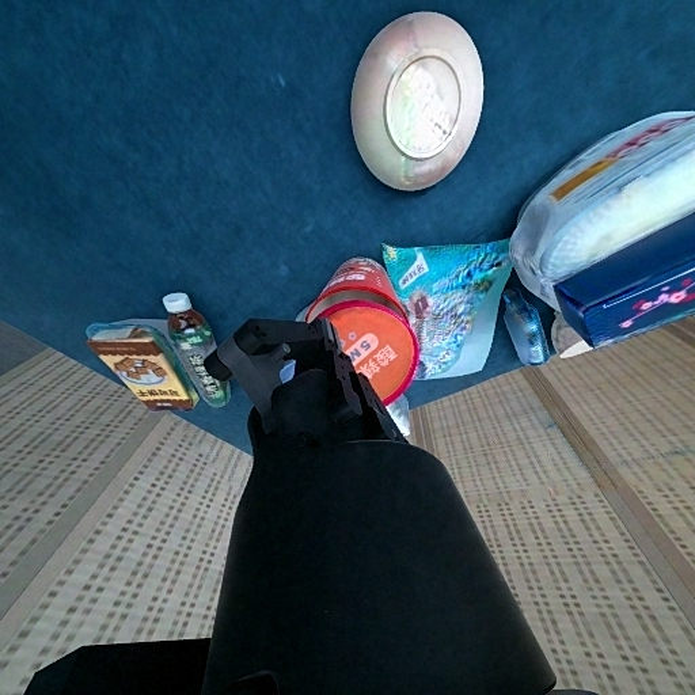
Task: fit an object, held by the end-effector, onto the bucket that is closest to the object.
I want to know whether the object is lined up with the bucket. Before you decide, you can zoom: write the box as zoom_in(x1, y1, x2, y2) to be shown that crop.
zoom_in(240, 220, 470, 450)
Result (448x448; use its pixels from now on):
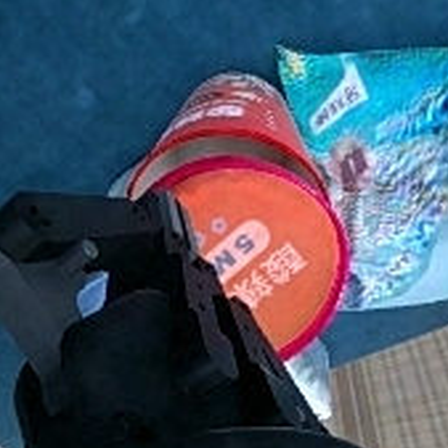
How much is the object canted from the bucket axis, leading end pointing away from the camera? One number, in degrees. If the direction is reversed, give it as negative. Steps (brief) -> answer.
Leading end at [228, 268]
10 mm back along its center line: [235, 279]
If it were straight, that would be at [227, 282]
The difference has a component of 2.8 px toward the camera
At about 1.51 px/mm, that's 2.8 / 1.51 = 1.9 mm
Its tail end leans asin(1.9 / 10) = 11° that way, so its leading end points away from the camera
Final answer: 11
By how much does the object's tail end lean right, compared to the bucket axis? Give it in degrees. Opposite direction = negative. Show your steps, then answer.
Leading end at [228, 268]
10 mm back along its center line: [235, 279]
If it were straight, that would be at [227, 282]
The difference has a component of 6.9 px right
At about 2.06 px/mm, that's 6.9 / 2.06 = 3.3 mm
Its tail end leans asin(3.3 / 10) = 19° that way, so its leading end points left
Final answer: 19
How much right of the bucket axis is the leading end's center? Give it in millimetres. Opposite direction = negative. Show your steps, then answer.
Leading end at [228, 268], bucket at [226, 228]
Gap along the axis ≈ 23.1 mm
Pushed straight on, it lands at [230, 240]
Its miss has a component of 5.7 px right
Scale that way ≈ 1.87 px/mm
Offset = 5.7 / 1.87 = 3.0 mm
Final answer: 3.0
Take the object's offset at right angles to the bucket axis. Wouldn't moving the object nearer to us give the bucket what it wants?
Yes
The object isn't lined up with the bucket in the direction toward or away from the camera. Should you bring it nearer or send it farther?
Nearer
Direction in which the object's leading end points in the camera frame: [-0.27, -0.46, 0.85]
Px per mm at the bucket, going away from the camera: 1.5
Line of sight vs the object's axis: 36°
